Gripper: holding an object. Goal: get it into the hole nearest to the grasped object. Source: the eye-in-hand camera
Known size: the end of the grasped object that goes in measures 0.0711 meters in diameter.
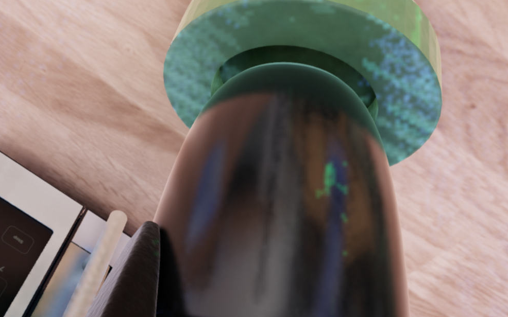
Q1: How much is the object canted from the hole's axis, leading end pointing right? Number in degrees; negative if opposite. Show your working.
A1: Leading end at [287, 109]
50 mm back along its center line: [275, 215]
If it were straight, that would be at [264, 213]
The difference has a component of 10.5 px right
At about 2.83 px/mm, that's 10.5 / 2.83 = 3.7 mm
Its rear end leans asin(3.7 / 50) = 4° that way, so its leading end points left
Answer: -4
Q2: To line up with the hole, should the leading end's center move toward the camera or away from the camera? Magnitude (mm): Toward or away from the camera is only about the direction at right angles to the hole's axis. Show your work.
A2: Leading end at [287, 109], hole at [289, 106]
Gap along the axis ≈ 6.8 mm
Pushed straight in, it lands at [289, 97]
Its miss has a component of 8.5 px toward the camera
Scale that way ≈ 1.49 px/mm
Offset = 8.5 / 1.49 = 5.7 mm
Answer: away, 5.7 mm
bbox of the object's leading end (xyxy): [219, 60, 360, 149]
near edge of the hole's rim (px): [302, 47]
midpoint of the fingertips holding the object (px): [158, 245]
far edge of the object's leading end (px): [279, 148]
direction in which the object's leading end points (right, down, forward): [0.22, -0.78, 0.59]
